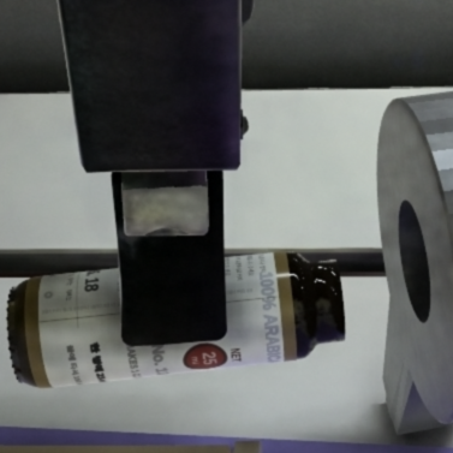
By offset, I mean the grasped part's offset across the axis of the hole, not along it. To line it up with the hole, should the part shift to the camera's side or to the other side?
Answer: the camera's side
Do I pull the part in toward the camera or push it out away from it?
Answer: Pull it in toward the camera, 1.9 mm.
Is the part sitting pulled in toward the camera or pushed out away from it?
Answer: Pushed out away from the camera, 1.9 mm.
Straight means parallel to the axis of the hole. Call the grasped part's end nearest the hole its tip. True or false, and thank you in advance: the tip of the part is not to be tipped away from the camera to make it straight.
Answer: False
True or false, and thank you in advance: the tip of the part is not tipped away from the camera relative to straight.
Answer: True
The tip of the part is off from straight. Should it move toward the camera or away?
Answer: away
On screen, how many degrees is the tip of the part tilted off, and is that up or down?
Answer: 3°, down
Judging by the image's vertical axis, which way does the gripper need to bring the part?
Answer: Up
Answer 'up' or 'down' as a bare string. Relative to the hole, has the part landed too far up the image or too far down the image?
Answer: down
